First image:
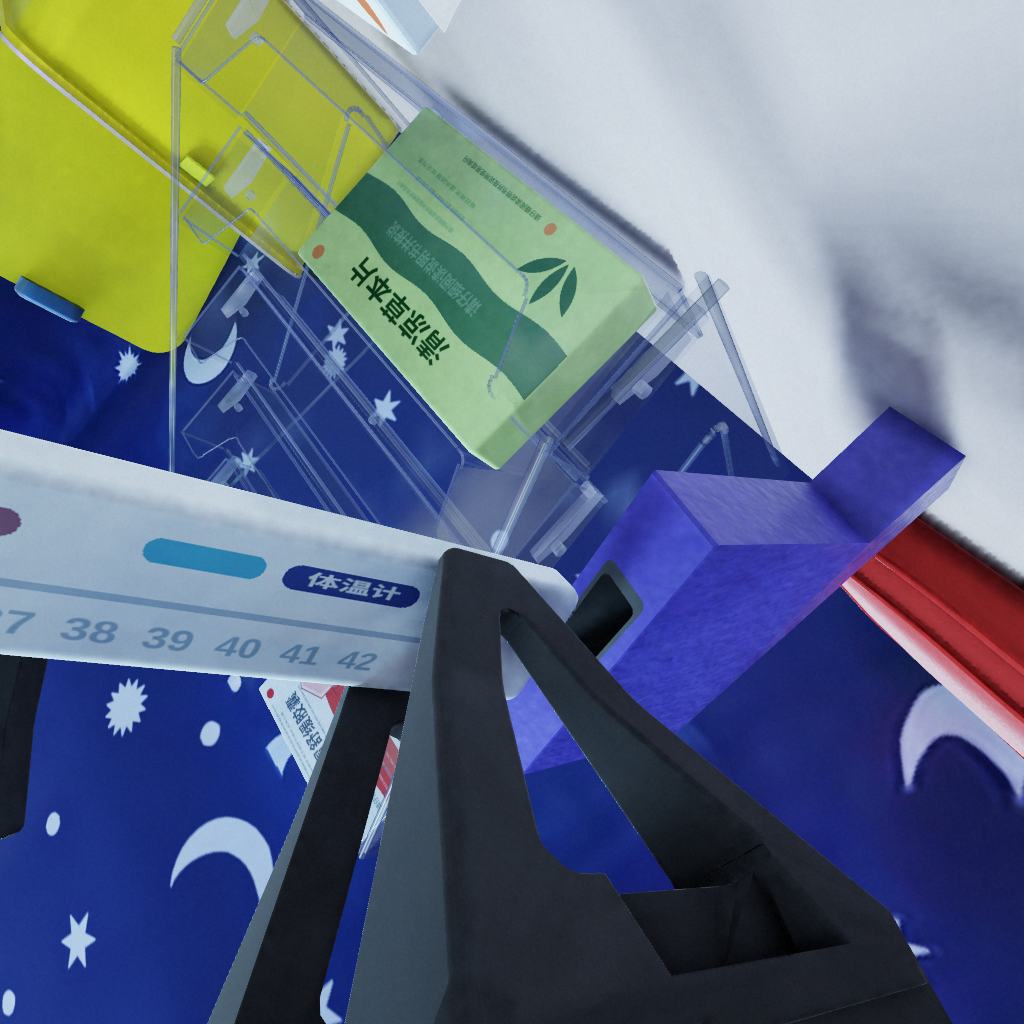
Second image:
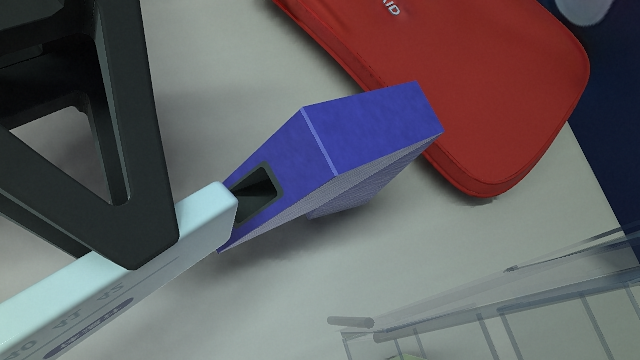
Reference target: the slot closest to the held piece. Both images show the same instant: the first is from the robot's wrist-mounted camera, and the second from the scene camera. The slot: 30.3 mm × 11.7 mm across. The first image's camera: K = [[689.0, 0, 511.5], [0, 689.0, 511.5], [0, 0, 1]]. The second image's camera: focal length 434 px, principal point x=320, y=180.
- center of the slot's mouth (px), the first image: x=584, y=635
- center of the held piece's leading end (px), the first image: x=542, y=637
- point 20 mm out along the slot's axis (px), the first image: x=511, y=644
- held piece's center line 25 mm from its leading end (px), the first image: x=443, y=620
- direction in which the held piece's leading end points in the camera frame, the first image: [0.78, 0.23, 0.58]
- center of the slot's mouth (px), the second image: x=248, y=195
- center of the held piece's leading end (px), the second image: x=226, y=209
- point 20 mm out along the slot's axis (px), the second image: x=195, y=215
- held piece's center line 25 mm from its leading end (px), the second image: x=155, y=253
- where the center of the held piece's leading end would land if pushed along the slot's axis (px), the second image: x=252, y=199
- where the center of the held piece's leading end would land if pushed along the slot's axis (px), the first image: x=578, y=632
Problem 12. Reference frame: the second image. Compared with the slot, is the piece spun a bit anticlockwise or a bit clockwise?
anticlockwise
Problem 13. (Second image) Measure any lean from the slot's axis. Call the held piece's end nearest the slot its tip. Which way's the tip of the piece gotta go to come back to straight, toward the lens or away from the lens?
Away
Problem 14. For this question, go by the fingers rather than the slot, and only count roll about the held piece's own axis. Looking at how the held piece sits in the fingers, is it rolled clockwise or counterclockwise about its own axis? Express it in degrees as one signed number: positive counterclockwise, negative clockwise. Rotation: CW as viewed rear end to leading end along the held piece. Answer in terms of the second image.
+18.9
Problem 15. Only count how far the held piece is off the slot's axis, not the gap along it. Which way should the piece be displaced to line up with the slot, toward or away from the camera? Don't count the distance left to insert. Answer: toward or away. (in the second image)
away
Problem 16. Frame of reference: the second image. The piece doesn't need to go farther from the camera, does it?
Yes, it does.
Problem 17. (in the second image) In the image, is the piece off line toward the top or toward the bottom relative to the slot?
Toward the bottom
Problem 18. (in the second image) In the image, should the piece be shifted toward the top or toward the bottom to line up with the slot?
Toward the top
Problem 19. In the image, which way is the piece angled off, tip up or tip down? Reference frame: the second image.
Tip up
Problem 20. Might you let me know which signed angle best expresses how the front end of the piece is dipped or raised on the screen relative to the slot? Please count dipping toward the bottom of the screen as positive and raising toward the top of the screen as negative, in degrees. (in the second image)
-10.4°
